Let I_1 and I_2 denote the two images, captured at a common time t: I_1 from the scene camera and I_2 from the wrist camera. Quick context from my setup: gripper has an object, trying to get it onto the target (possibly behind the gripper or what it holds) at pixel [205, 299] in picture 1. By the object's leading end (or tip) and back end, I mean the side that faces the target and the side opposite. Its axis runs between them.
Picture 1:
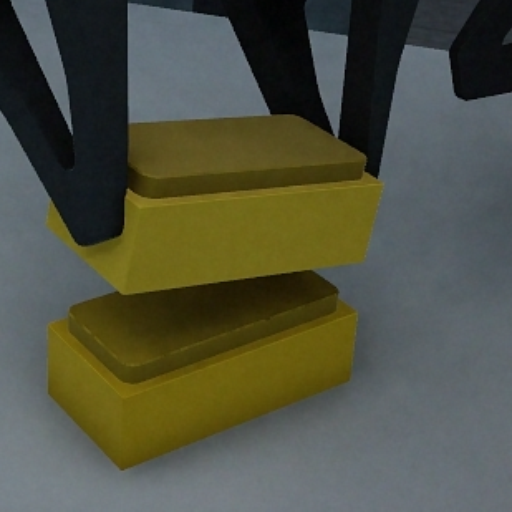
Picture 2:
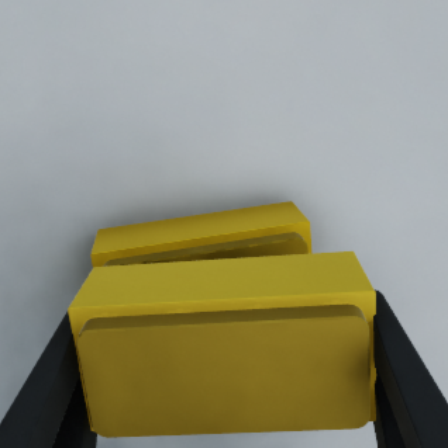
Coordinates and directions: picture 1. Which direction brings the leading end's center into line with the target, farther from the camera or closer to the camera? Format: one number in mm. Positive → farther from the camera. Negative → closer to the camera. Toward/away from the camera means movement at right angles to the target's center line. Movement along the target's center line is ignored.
3.7
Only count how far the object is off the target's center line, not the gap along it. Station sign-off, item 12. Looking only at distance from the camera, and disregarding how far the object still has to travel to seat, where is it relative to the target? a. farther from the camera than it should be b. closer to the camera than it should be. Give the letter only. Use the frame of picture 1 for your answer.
b
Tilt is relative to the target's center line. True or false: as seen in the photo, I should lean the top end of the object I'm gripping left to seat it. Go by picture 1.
True
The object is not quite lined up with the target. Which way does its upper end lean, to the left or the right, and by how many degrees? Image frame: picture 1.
To the right, 8°
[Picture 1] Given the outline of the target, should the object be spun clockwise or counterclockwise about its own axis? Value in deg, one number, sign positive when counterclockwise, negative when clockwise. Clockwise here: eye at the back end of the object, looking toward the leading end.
1
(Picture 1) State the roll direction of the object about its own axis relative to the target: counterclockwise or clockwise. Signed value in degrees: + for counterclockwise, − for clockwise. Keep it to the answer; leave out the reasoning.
-1
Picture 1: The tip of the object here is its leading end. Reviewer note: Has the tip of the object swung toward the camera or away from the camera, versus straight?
The tip has swung 6° toward the camera.
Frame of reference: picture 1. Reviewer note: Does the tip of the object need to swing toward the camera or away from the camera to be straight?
The tip needs to swing 6° away from the camera.
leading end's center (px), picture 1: (207, 244)
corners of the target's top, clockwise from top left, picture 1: (60, 306), (271, 239), (346, 292), (127, 369)
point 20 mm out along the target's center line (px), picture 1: (209, 221)
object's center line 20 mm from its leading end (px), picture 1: (225, 159)
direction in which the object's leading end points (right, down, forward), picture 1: [-0.16, 0.93, 0.34]
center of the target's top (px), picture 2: (210, 295)
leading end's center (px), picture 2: (226, 316)
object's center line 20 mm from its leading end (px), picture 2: (224, 368)
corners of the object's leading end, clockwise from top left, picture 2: (93, 266), (354, 250), (356, 364), (111, 375)
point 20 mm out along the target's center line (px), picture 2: (219, 335)
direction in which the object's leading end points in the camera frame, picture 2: [0.05, -0.26, 0.96]
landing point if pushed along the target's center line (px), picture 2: (218, 285)
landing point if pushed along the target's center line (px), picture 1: (203, 308)
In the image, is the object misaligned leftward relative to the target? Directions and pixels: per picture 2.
No
